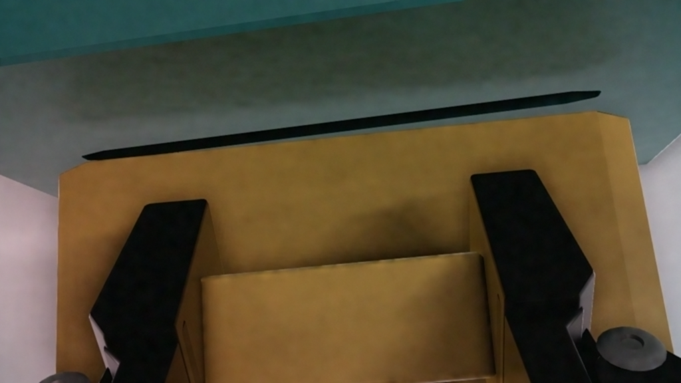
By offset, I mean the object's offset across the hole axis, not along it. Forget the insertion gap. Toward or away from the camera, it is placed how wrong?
Too much toward the camera
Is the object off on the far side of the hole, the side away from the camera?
No
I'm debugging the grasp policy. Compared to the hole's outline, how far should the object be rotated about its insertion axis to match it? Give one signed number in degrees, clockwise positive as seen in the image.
-4°
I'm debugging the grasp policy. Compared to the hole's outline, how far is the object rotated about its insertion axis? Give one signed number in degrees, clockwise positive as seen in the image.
4°
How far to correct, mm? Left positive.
0.7 mm
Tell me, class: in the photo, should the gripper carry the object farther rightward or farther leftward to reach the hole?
It should carry it farther leftward.
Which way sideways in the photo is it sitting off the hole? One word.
right
